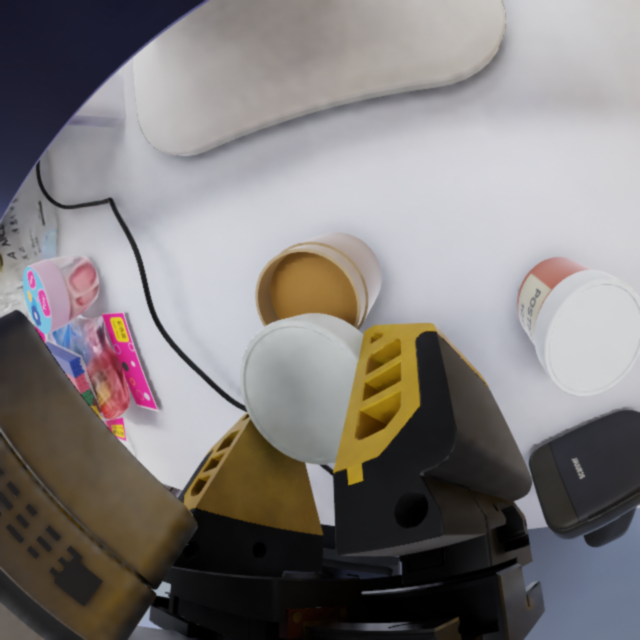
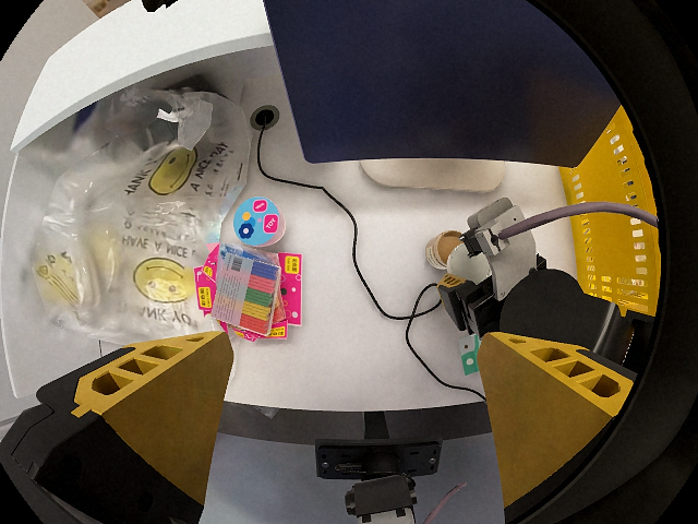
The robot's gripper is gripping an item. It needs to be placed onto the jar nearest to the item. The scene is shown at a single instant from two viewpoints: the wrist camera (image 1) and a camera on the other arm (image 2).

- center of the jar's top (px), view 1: (304, 304)
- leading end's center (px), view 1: (319, 384)
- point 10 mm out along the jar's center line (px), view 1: (295, 312)
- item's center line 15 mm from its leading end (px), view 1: (298, 397)
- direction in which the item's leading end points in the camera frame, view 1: [0.46, -0.15, 0.88]
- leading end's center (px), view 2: (467, 266)
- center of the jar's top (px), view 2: (453, 248)
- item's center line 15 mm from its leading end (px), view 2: (471, 263)
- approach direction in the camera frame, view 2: [0.02, 0.05, 1.00]
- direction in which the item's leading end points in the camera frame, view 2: [0.14, 0.27, 0.95]
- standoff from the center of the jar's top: 23 mm
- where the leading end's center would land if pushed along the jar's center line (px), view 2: (460, 267)
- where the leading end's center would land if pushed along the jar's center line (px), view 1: (336, 356)
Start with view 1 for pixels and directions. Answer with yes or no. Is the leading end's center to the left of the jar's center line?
no
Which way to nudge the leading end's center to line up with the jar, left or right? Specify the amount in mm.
left, 14 mm
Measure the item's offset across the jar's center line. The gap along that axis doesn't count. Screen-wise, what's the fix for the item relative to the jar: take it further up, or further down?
Take it further up on the screen.
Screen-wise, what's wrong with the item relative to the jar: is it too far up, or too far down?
It's too far down on the screen.
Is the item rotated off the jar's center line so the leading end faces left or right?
right
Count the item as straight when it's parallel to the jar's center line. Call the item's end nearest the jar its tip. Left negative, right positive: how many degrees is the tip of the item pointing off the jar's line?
10°
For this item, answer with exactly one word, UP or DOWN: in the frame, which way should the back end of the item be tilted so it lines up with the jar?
DOWN
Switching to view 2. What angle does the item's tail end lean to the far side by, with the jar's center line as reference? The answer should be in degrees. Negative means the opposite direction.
-5
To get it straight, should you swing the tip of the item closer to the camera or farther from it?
closer
